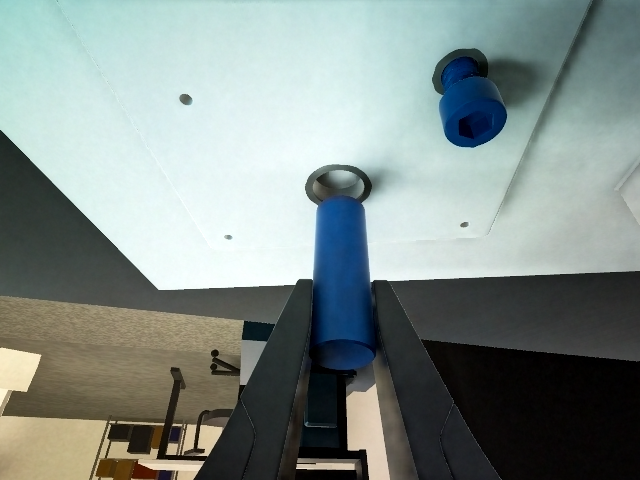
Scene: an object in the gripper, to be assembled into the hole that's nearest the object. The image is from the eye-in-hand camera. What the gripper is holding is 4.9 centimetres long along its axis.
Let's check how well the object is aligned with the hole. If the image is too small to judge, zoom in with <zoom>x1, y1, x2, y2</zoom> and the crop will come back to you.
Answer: <zoom>200, 70, 500, 370</zoom>
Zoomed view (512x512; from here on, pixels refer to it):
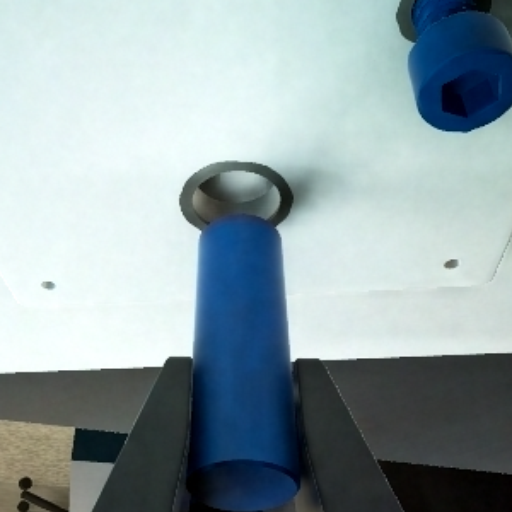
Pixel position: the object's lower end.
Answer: (239, 243)
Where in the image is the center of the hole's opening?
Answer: (236, 203)
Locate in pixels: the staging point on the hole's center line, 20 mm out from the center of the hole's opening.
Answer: (237, 287)
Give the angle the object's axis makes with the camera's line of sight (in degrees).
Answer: 43.9°
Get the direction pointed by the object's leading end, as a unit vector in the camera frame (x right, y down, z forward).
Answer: [0.03, -0.74, 0.67]
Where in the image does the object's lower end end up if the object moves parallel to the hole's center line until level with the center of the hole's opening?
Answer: (239, 214)
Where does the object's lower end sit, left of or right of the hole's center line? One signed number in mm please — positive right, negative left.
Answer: 1
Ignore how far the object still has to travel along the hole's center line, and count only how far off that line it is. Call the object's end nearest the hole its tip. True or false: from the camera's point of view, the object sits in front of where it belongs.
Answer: False
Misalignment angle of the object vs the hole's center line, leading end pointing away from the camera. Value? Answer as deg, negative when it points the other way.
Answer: 7.0
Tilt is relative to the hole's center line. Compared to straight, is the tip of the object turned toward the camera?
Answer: No
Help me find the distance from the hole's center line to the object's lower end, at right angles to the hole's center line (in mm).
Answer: 3 mm
